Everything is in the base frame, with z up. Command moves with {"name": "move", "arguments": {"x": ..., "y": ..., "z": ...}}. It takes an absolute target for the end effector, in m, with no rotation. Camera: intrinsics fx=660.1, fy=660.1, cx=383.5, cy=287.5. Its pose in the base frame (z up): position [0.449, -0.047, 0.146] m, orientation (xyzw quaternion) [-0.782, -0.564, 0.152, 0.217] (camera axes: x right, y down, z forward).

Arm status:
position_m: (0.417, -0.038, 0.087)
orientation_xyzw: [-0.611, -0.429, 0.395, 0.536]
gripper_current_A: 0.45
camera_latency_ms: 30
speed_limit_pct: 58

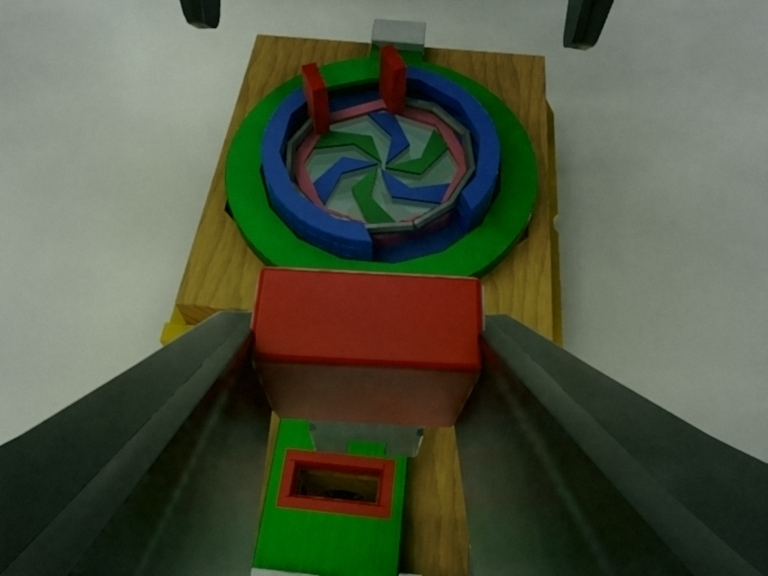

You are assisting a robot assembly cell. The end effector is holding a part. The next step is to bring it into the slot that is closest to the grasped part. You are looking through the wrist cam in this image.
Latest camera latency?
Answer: 30 ms
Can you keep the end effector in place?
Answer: {"name": "move", "arguments": {"x": 0.417, "y": -0.038, "z": 0.087}}
